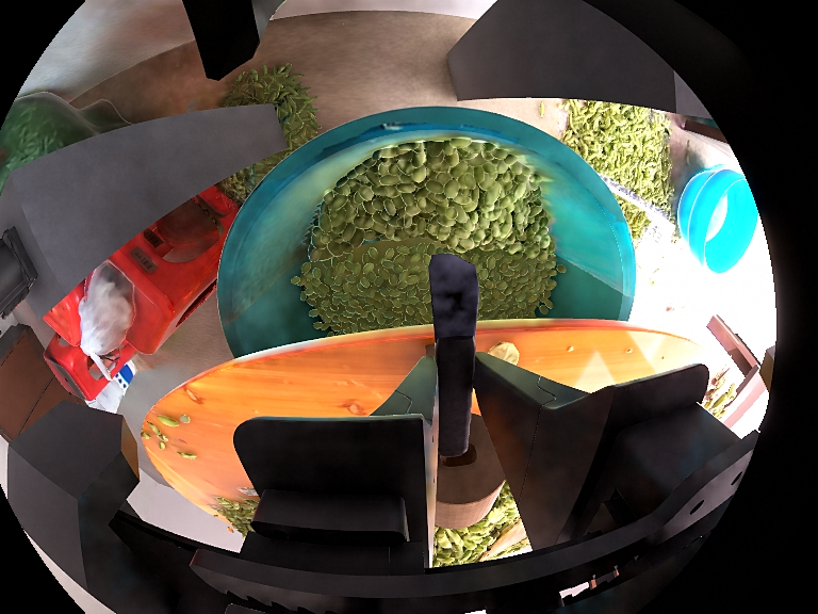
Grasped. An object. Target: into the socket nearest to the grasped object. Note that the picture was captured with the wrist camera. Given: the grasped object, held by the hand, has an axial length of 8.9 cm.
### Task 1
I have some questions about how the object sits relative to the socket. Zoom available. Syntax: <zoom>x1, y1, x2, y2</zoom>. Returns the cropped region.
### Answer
<zoom>360, 330, 510, 480</zoom>
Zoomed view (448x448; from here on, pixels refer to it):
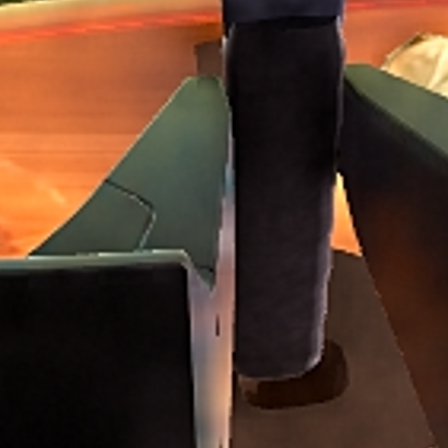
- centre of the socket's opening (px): [293, 373]
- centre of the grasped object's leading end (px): [272, 369]
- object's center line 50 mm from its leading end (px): [284, 97]
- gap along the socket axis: 2.5 mm
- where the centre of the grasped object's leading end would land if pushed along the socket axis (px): [272, 375]
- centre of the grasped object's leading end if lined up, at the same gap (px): [294, 366]

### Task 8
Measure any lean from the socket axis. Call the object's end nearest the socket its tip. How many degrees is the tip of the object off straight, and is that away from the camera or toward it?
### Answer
14°, toward the camera

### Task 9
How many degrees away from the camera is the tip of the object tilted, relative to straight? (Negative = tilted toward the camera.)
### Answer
-14°

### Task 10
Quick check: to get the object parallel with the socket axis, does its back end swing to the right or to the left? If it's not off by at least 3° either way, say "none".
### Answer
none

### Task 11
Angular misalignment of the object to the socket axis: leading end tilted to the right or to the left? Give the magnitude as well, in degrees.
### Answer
0°
